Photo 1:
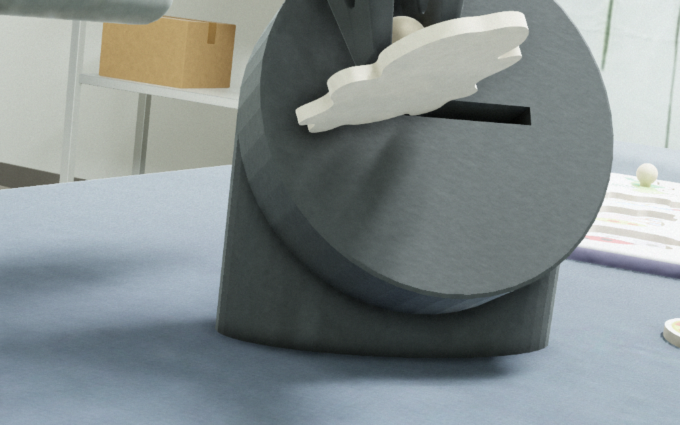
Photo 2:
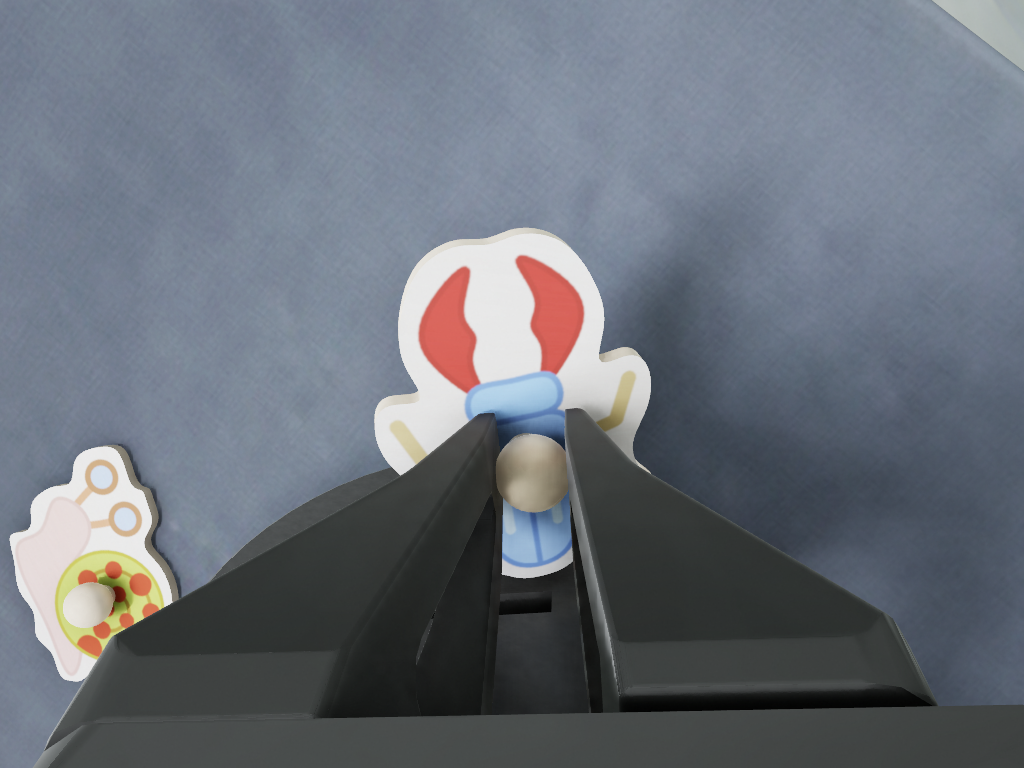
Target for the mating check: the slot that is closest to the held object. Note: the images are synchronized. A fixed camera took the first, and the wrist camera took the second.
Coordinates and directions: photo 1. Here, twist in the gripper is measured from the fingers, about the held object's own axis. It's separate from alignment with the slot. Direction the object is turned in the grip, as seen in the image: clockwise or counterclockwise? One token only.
counterclockwise
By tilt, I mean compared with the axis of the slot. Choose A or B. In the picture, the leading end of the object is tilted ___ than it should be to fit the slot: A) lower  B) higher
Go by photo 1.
B
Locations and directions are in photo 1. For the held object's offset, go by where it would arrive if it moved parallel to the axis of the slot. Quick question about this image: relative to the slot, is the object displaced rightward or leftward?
It's displaced leftward.
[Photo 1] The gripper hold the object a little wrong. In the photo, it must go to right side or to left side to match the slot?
Right side
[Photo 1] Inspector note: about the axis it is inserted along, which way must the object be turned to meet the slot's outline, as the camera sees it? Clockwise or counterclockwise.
clockwise
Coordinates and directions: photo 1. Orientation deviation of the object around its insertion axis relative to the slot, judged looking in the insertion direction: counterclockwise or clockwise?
counterclockwise
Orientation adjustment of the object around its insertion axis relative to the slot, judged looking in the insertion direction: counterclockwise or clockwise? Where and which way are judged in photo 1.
clockwise
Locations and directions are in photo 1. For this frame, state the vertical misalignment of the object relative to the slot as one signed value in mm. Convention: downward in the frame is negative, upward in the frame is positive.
-5.9 mm
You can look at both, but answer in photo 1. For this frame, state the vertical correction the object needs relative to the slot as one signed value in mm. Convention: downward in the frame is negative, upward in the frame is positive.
+5.9 mm
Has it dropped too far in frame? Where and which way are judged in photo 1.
Yes
